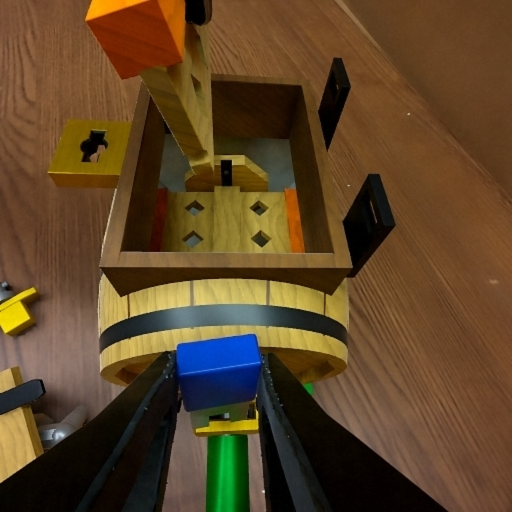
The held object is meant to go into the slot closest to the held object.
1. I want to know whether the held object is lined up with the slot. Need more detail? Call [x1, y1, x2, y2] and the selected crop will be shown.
[140, 340, 310, 510]
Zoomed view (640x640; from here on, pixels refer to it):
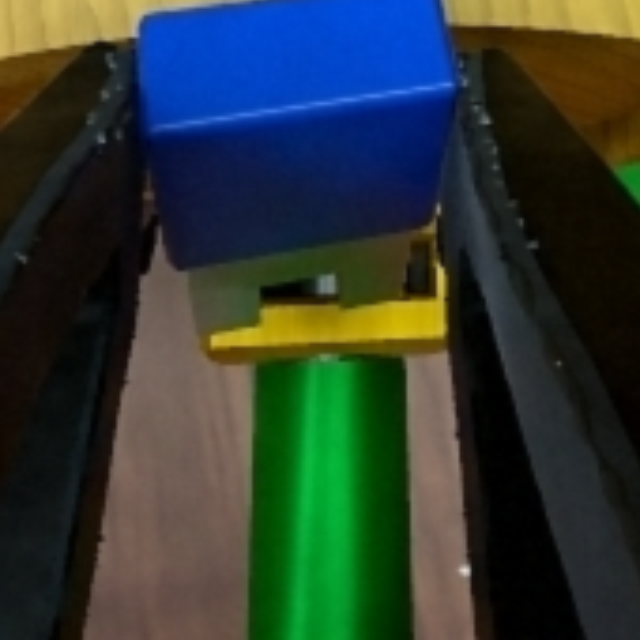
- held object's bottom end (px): x=298, y=307
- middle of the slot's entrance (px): x=333, y=270
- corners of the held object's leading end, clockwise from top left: x=200, y=309, x=390, y=274, x=395, y=305, x=202, y=341
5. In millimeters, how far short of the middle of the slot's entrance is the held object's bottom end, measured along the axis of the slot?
Unclear from nearly end-on: roughly 2 to 17 mm. A side view would help.
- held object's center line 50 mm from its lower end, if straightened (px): x=293, y=261
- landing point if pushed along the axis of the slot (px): x=299, y=313
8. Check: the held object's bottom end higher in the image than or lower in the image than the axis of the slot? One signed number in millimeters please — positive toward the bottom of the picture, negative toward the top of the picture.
+4.1
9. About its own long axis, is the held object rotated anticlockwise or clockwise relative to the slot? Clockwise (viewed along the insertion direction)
anticlockwise
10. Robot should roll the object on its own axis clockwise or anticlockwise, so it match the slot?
clockwise
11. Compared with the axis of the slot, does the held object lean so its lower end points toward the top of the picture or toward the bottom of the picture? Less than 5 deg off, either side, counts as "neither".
down
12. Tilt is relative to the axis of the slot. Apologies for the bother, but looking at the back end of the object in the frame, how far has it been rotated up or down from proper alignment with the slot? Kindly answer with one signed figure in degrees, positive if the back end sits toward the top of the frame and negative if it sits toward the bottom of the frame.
+16°
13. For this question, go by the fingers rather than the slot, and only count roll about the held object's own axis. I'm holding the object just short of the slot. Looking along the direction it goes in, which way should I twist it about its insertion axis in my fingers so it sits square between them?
Clockwise
